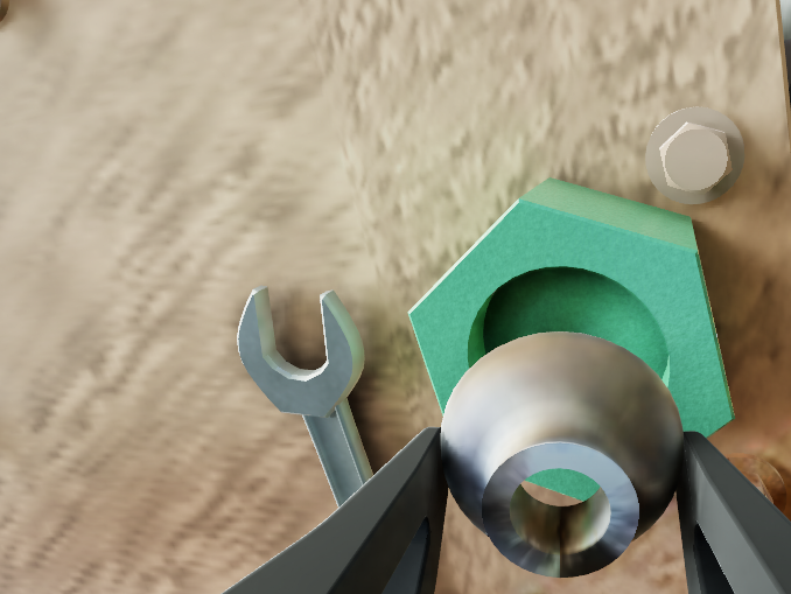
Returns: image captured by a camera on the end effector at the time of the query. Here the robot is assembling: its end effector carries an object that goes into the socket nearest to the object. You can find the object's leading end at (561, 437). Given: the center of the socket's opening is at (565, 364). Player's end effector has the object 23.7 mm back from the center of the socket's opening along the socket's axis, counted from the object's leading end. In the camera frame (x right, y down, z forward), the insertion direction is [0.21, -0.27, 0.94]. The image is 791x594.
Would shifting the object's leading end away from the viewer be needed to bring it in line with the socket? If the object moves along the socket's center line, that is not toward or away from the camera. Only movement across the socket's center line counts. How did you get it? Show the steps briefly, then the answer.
Leading end at (561, 437), socket at (565, 364)
Gap along the axis ≈ 23.7 mm
Pushed straight in, it lands at (579, 378)
Its miss has a component of 8.1 px away from the viewer
Scale that way ≈ 4.11 px/mm
Offset = 8.1 / 4.11 = 2.0 mm
Final answer: no

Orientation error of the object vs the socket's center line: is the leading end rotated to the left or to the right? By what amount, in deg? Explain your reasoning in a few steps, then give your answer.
Leading end at (561, 437)
20 mm back along its center line: (559, 510)
If it were straight, that would be at (538, 510)
The difference has a component of 20.3 px to the right
At about 6.8 px/mm, that's 20.3 / 6.8 = 3.0 mm
Its back end leans asin(3.0 / 20) = 9° that way, so its leading end points to the left
Final answer: 9° left

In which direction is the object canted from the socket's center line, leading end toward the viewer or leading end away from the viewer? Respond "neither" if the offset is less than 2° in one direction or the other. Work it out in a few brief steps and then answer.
Leading end at (561, 437)
20 mm back along its center line: (559, 510)
If it were straight, that would be at (538, 510)
The difference has a component of 5.9 px toward the viewer
At about 5.54 px/mm, that's 5.9 / 5.54 = 1.1 mm
Its back end leans asin(1.1 / 20) = 3° that way, so its leading end points away from the viewer
Final answer: away

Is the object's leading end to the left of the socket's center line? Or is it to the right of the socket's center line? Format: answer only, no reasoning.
right
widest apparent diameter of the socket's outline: 205 px
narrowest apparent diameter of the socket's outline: 184 px
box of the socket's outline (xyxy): [467, 266, 669, 454]
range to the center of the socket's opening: 13.1 cm
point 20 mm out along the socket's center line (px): (547, 410)
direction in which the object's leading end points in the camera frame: [0.05, -0.26, 0.96]
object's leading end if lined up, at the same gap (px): (543, 420)
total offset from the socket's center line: 4.4 mm
